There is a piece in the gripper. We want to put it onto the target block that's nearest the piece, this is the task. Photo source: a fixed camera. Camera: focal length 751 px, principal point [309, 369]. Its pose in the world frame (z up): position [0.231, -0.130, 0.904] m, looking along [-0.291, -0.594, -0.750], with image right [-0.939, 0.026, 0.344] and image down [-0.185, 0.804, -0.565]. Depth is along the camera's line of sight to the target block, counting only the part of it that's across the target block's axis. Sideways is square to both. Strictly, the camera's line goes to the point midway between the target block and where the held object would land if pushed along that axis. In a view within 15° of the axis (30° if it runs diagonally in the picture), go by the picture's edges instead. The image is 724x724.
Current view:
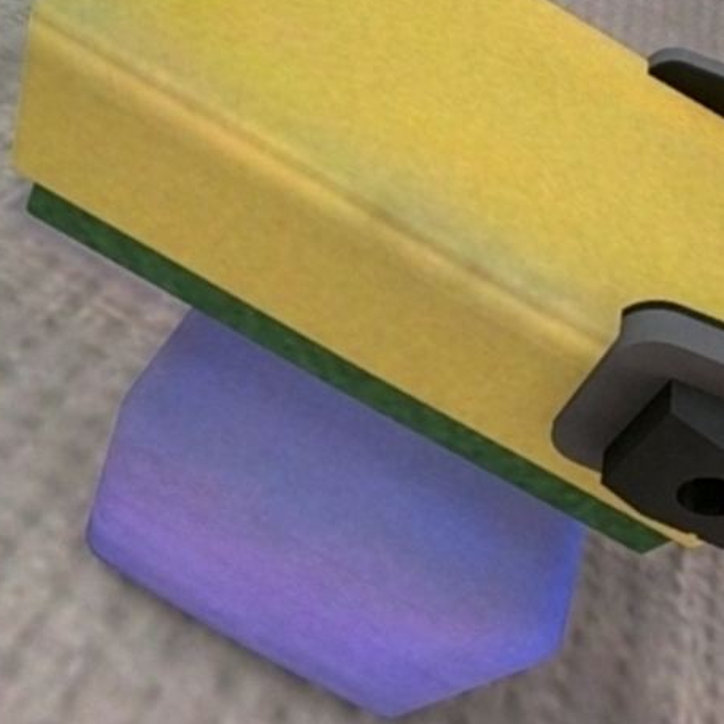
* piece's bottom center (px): [403, 245]
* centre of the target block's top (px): [414, 367]
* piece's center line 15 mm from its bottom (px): [448, 176]
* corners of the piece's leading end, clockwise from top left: [12, 208], [228, 14], [666, 269], [645, 563]
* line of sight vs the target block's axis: 46 degrees
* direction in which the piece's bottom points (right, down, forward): [-0.34, 0.54, 0.76]
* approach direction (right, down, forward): [-0.34, 0.56, 0.75]
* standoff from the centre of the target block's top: 10.3 mm
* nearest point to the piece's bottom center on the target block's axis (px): [445, 329]
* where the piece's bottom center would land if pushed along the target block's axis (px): [377, 286]
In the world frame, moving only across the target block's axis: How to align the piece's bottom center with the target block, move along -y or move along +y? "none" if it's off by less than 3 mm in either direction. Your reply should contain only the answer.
+y
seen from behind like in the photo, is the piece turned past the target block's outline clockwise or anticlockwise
anticlockwise
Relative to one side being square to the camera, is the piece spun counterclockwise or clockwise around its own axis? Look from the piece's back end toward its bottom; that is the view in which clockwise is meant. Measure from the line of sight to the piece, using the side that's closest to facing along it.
counterclockwise
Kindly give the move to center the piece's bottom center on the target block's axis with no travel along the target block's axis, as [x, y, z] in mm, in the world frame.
[-5.2, 16.3, 0.0]
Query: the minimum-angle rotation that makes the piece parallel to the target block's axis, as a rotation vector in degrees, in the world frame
[1, 0, 0]
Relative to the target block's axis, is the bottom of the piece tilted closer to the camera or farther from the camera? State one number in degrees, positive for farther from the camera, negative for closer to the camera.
1
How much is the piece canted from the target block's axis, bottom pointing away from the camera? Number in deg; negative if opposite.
1
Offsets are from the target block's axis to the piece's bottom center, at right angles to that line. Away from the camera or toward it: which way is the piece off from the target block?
away
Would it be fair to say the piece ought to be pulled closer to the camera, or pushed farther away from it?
pulled
